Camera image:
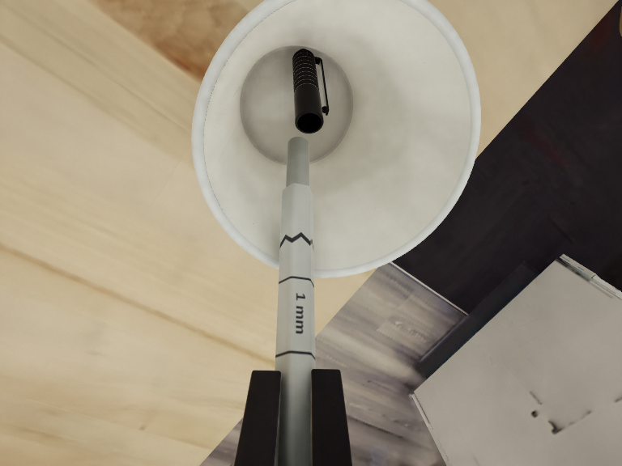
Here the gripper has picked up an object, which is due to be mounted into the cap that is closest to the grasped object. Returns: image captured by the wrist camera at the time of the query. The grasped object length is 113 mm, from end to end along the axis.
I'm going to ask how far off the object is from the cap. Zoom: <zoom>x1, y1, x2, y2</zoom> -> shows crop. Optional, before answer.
<zoom>230, 90, 360, 220</zoom>
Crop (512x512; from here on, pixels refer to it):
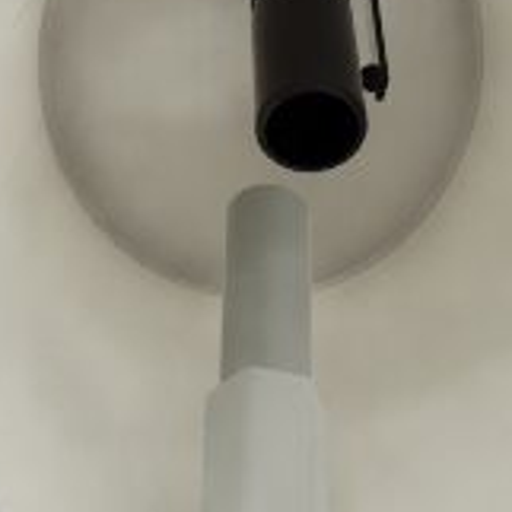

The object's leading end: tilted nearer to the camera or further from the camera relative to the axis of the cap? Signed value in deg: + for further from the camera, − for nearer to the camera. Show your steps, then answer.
Leading end at (267, 218)
30 mm back along its center line: (265, 433)
If it were straight, that would be at (282, 447)
The difference has a component of 13.8 px nearer to the camera
At about 6.45 px/mm, that's 13.8 / 6.45 = 2.1 mm
Its rear end leans asin(2.1 / 30) = 4° that way, so its leading end points further from the camera
=> 4

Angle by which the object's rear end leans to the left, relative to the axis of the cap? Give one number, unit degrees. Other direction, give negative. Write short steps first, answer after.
Leading end at (267, 218)
30 mm back along its center line: (265, 433)
If it were straight, that would be at (282, 447)
The difference has a component of 16.2 px to the left
At about 10.69 px/mm, that's 16.2 / 10.69 = 1.5 mm
Its rear end leans asin(1.5 / 30) = 3° that way, so its leading end points to the right
=> 3

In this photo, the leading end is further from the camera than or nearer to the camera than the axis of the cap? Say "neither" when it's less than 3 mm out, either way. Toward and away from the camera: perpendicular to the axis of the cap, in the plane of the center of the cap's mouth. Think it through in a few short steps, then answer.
Leading end at (267, 218), cap at (311, 130)
Gap along the axis ≈ 11.4 mm
Pushed straight in, it lands at (263, 143)
Its miss has a component of 8.5 px further from the camera
Scale that way ≈ 7.18 px/mm
Offset = 8.5 / 7.18 = 1.2 mm
=> neither

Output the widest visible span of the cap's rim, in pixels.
95 px

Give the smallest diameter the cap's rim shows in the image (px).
74 px

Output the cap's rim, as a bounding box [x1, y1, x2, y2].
[264, 92, 358, 166]

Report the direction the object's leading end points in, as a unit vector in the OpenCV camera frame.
[-0.01, -0.81, 0.59]

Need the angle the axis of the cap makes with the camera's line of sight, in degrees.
41°

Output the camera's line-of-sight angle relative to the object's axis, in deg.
40°
